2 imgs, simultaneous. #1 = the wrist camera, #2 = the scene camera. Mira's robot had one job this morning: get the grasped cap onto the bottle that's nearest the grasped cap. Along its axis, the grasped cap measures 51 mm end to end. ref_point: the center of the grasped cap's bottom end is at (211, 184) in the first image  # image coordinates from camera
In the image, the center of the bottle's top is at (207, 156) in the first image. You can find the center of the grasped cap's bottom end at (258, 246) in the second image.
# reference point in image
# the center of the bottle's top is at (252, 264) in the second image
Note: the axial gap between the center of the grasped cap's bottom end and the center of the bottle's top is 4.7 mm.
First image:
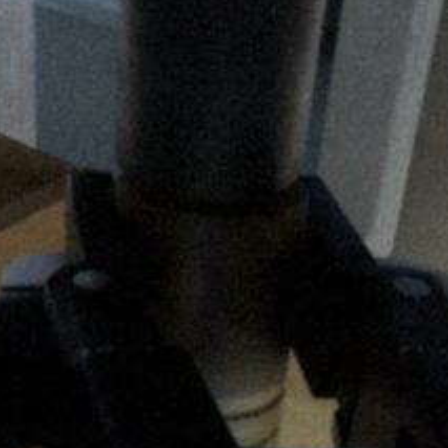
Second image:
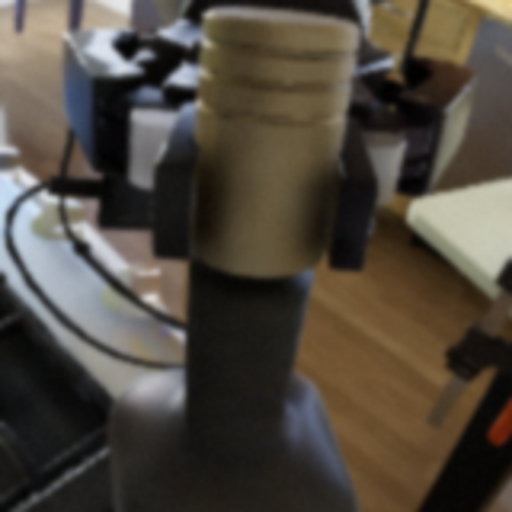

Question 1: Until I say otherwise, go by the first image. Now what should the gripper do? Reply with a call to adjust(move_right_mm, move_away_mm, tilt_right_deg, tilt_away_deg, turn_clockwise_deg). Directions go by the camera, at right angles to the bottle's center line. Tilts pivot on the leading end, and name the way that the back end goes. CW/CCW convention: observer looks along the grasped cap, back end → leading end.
adjust(-1.0, 0.4, 1, 12, 0)
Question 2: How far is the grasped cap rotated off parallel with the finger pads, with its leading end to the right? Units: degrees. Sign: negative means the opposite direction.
0
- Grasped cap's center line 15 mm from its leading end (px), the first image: (202, 271)
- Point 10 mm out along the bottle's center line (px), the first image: (202, 211)
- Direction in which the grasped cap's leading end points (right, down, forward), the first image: [0.04, -0.94, -0.33]
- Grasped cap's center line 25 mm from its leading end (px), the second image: (268, 139)
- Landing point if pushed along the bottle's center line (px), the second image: (255, 262)
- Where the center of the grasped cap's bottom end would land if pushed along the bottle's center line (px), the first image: (213, 158)
